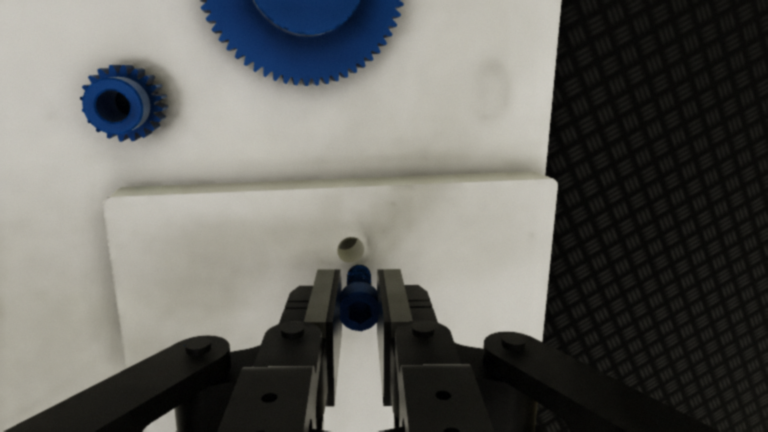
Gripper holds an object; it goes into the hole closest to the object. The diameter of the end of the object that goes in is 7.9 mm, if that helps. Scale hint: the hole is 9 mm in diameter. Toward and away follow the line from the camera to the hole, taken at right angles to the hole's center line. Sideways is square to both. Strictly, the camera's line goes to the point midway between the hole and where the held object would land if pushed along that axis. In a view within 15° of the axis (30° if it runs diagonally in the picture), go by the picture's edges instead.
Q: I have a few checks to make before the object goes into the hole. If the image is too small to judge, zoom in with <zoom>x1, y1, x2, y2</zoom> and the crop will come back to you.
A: <zoom>310, 230, 410, 330</zoom>
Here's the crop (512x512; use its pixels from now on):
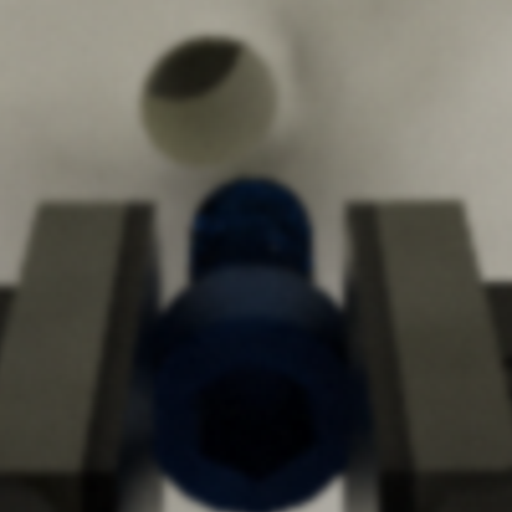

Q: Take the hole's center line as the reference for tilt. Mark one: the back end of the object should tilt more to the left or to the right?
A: right

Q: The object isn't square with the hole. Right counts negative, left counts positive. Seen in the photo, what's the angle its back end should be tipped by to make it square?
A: -9°

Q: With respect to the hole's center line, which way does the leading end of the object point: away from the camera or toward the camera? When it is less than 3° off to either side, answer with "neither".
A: away

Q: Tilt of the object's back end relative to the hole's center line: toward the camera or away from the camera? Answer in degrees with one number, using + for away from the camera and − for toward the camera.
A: -4

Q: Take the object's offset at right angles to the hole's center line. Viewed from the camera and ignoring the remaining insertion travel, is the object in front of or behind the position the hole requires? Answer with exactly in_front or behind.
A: behind

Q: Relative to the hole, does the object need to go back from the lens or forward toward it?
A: Forward toward the lens, 8 mm.
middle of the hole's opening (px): x=209, y=102
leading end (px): x=250, y=230
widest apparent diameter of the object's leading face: 121 px
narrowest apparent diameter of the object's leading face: 112 px
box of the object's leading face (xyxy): [190, 174, 311, 286]
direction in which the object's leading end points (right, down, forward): [-0.05, -0.27, 0.96]
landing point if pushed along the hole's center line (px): x=241, y=209
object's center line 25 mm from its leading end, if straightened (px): x=326, y=394
